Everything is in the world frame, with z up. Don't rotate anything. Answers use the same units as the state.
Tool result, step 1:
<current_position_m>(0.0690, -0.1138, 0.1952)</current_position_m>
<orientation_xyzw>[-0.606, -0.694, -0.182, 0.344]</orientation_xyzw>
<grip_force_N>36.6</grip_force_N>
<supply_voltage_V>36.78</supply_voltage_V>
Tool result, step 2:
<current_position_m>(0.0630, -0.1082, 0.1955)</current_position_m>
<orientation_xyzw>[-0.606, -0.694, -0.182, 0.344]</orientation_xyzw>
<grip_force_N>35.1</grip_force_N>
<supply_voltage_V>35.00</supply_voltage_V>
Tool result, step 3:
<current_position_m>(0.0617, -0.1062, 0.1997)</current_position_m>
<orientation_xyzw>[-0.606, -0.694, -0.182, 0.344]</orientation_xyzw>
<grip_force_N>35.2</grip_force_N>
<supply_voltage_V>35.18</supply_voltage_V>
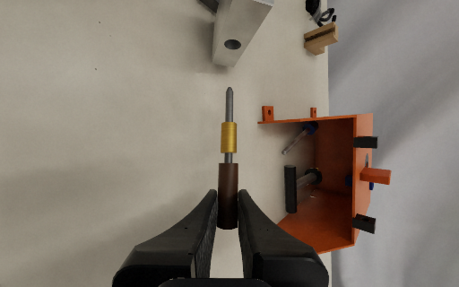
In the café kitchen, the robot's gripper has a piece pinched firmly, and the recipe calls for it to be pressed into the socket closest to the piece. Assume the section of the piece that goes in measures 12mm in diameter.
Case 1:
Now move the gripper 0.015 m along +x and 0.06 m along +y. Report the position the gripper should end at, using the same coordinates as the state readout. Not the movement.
(0.0767, -0.0462, 0.1997)
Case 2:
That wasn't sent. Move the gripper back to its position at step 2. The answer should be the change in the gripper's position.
(0.0013, -0.0020, -0.0042)
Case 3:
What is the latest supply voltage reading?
35.18 V
